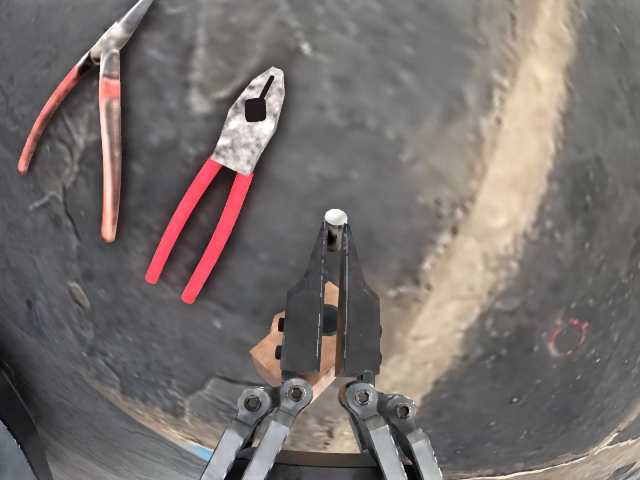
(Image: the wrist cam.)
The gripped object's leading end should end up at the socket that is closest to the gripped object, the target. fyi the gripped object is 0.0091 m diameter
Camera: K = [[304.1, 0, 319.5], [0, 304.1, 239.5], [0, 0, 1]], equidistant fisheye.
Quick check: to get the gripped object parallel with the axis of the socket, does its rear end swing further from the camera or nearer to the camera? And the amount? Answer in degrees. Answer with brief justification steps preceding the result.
If it were straight, the gripped object would be seen about 42° from end-on
It's seen about 39° from end-on
Its rear end leans 42 - 39 = 3° nearer to the camera, so its leading end points further from the camera
So: 3° further
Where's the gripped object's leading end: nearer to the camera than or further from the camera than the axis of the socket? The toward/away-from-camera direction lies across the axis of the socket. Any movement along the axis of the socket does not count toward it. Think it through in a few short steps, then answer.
Leading end at (332, 244), socket at (327, 319)
Gap along the axis ≈ 33.1 mm
Pushed straight in, it lands at (327, 285)
Its miss has a component of 33.9 px further from the camera
Scale that way ≈ 1.66 px/mm
Offset = 33.9 / 1.66 = 20.4 mm
So: further
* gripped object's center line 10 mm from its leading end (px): (334, 229)
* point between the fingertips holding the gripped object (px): (335, 221)
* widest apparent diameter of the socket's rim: 30 px
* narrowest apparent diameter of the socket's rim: 26 px
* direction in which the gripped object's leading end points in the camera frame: [-0.05, 0.63, 0.78]
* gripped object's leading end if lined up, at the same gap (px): (332, 281)
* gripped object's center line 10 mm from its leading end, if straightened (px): (334, 228)
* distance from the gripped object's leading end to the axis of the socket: 20.5 mm
